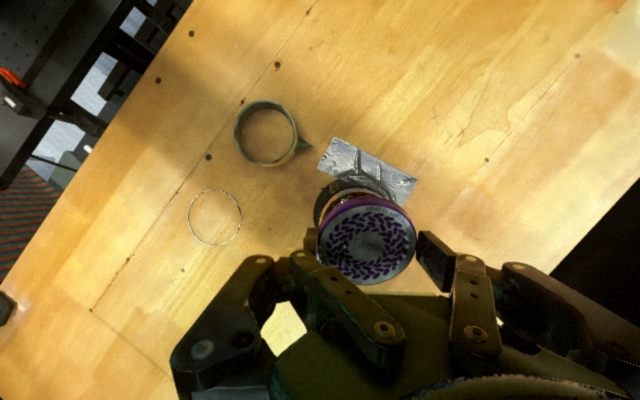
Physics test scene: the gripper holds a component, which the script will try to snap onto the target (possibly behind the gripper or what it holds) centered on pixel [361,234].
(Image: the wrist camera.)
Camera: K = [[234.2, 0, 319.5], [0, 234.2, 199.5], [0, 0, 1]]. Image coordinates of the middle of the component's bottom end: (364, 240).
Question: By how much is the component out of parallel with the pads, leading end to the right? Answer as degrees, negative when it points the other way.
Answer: 0
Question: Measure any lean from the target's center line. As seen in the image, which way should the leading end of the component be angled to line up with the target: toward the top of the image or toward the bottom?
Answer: bottom
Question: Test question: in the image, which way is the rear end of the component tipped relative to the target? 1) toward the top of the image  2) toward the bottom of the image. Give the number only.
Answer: 2
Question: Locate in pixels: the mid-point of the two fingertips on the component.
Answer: (364, 237)
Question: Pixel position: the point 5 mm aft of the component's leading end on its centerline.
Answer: (365, 244)
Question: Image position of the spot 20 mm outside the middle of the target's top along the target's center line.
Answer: (364, 239)
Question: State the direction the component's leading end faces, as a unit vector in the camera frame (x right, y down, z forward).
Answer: [0.01, -0.41, 0.91]
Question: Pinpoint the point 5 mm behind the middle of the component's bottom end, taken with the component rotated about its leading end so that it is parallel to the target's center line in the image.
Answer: (365, 241)
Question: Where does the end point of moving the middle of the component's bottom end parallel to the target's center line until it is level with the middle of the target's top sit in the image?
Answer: (362, 234)
